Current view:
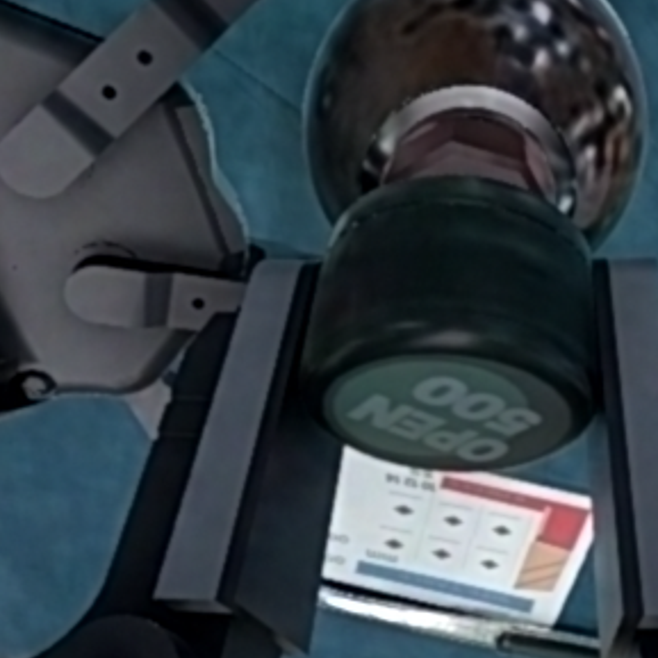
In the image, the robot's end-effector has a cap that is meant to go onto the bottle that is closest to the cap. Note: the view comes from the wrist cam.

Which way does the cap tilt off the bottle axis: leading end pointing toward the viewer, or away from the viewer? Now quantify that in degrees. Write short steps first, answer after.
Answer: Leading end at x=459, y=269
10 mm back along its center line: x=453, y=343
If it were straight, that would be at x=455, y=309
The difference has a component of 38.8 px away from the viewer
At about 8.55 px/mm, that's 38.8 / 8.55 = 4.5 mm
Its tail end leans asin(4.5 / 10) = 27° that way, so its leading end points toward the viewer
So: 27° toward
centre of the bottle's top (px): x=464, y=239
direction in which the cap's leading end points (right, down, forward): [0.05, -0.82, 0.57]
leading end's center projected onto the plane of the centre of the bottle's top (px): x=462, y=237
